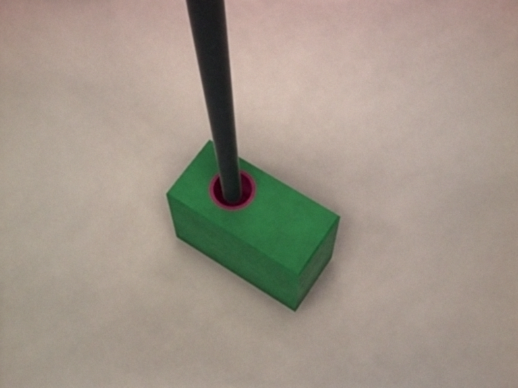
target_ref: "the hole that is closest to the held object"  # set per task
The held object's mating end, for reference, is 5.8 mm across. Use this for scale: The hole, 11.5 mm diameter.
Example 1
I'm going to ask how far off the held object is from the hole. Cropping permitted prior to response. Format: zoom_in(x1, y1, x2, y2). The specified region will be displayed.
zoom_in(180, 160, 280, 260)
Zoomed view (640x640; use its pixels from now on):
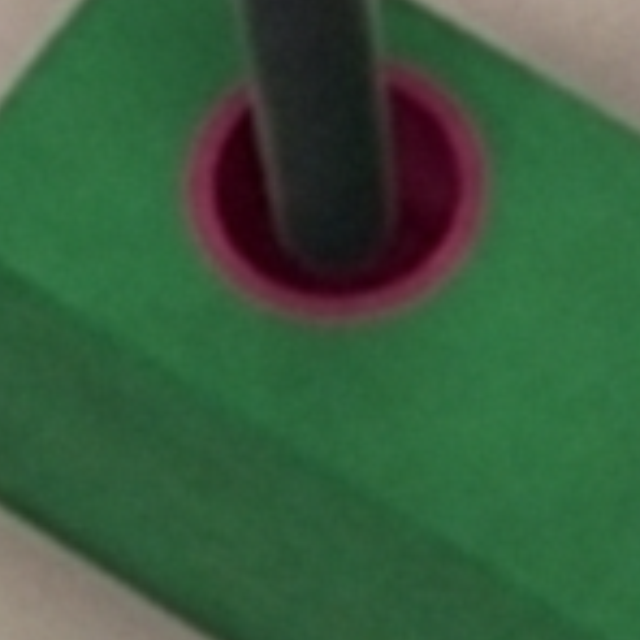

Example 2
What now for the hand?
Tilt the held object's upper end 5° to the near side, pivoting on its bottom. Move the held object 3 mm to the far side. Then guide it straight in.

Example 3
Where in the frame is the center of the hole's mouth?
(336, 184)

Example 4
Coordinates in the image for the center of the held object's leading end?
(337, 230)

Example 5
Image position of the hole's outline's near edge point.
(345, 297)

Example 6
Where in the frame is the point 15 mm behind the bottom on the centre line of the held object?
(313, 54)

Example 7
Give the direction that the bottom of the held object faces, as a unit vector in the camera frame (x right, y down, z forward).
[0.04, 0.51, 0.86]

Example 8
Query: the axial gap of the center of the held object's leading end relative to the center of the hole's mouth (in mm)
1 mm

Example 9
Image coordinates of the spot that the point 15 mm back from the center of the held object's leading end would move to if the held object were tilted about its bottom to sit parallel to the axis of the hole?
(326, 78)

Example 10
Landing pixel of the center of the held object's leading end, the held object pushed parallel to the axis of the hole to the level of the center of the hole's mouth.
(338, 241)
